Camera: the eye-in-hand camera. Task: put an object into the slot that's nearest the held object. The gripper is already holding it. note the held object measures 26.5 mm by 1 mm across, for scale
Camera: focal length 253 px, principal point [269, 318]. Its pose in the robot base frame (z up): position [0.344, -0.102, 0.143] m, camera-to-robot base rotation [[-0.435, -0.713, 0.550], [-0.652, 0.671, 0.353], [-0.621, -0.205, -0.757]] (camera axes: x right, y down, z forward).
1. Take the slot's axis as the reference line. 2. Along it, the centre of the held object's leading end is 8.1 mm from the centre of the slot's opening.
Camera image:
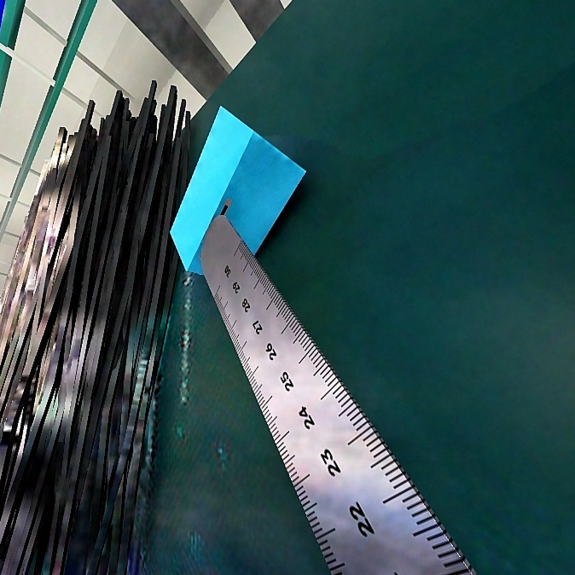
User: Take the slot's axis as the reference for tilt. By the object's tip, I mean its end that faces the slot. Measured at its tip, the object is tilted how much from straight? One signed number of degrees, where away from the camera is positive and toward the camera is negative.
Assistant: +5°
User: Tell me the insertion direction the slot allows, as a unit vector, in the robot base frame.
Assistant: [1.00, 0.00, 0.00]
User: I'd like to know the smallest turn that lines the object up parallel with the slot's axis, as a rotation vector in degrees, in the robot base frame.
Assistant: [0, -5, -2]
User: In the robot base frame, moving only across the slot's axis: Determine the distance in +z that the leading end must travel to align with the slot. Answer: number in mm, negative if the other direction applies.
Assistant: -7
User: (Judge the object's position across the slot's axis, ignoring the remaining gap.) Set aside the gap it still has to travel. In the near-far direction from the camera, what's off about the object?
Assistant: It's too near the camera.
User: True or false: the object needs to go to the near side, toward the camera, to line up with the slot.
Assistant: False
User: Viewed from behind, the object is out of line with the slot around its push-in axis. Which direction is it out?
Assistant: Counterclockwise
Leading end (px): [207, 232]
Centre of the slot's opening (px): [214, 230]
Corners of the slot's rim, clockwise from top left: [225, 204], [228, 206], [204, 253], [201, 252]
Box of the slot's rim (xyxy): [201, 204, 228, 253]
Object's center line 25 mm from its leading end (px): [222, 261]
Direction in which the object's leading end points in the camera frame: [-0.40, -0.67, 0.62]
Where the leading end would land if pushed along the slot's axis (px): [201, 223]
